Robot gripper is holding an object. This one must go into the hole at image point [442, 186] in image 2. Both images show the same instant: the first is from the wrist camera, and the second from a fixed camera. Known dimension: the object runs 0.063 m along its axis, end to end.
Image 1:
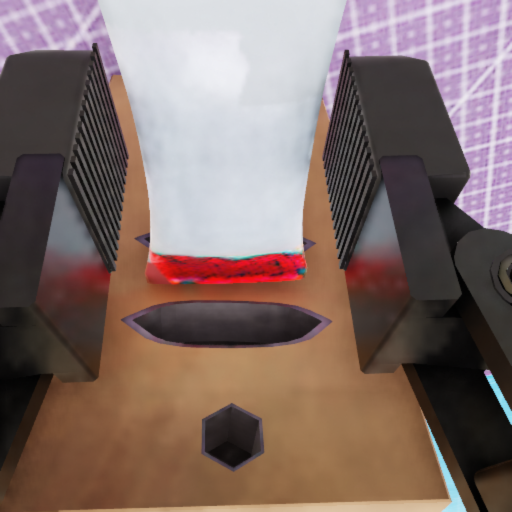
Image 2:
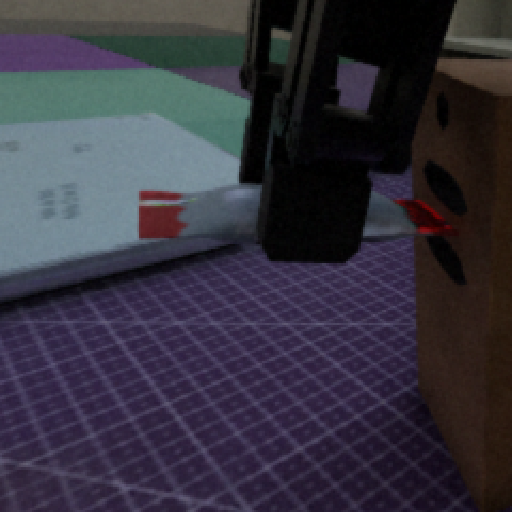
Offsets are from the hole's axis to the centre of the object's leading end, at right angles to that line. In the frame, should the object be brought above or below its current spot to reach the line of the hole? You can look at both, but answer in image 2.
Above

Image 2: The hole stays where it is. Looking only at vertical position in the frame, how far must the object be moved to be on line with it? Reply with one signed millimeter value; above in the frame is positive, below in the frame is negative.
+8 mm

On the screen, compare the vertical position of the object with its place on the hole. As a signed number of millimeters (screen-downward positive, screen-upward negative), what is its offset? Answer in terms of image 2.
+8 mm

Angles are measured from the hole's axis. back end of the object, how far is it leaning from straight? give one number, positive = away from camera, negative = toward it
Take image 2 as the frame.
-7°

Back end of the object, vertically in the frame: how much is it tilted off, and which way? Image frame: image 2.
7°, up

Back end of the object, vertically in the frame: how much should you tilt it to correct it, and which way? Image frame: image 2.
7°, down

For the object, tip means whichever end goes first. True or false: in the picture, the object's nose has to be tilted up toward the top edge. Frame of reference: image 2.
True

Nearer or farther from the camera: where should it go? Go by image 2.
nearer
